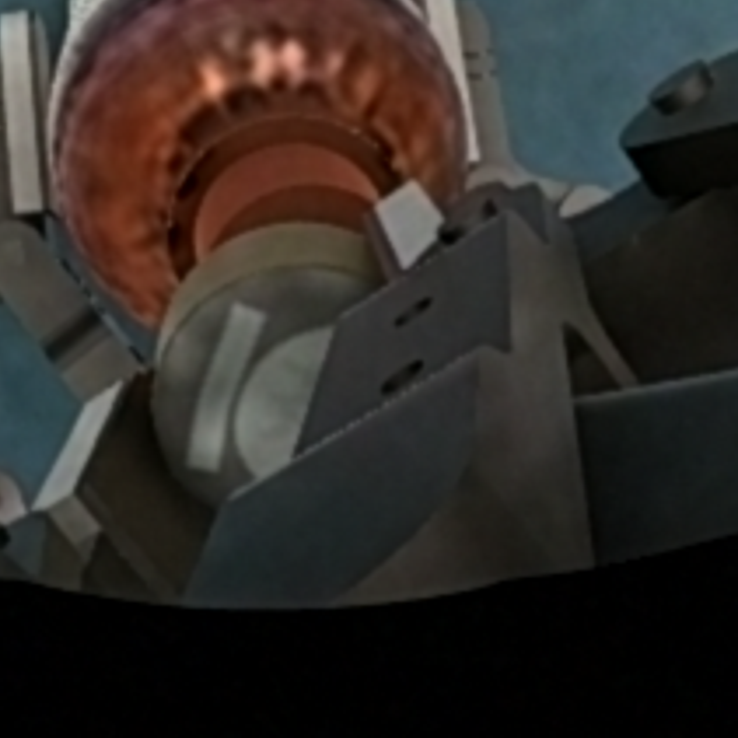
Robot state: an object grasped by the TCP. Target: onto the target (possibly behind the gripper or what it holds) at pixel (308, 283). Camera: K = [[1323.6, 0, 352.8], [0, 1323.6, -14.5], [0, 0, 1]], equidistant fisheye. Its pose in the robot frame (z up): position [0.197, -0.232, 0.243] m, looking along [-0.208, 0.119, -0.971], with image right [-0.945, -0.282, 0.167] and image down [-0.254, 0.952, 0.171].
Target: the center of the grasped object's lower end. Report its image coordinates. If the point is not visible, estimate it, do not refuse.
[300, 359]

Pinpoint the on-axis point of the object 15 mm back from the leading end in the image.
[303, 404]

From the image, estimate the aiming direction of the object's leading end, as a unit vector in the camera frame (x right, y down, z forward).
[-0.05, -0.02, 1.00]

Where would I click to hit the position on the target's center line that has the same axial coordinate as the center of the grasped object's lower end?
[327, 336]

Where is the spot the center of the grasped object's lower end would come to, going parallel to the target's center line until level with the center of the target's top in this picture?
[284, 304]

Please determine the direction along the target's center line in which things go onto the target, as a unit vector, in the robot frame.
[0.00, 0.00, -1.00]

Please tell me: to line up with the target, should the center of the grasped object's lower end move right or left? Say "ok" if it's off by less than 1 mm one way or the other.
right

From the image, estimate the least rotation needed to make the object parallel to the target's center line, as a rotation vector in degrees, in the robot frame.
[-7, -9, 0]

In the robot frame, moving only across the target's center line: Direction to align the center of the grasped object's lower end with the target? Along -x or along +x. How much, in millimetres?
-x, 2 mm

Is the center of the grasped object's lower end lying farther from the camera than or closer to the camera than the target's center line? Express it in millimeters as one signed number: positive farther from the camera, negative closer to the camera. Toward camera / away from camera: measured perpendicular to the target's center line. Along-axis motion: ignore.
2

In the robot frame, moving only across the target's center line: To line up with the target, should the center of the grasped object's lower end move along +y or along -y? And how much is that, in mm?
-y, 3 mm

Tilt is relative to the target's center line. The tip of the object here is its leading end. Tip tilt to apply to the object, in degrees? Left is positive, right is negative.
+4°

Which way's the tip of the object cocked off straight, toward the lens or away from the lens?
Away

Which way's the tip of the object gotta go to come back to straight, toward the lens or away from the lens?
Toward
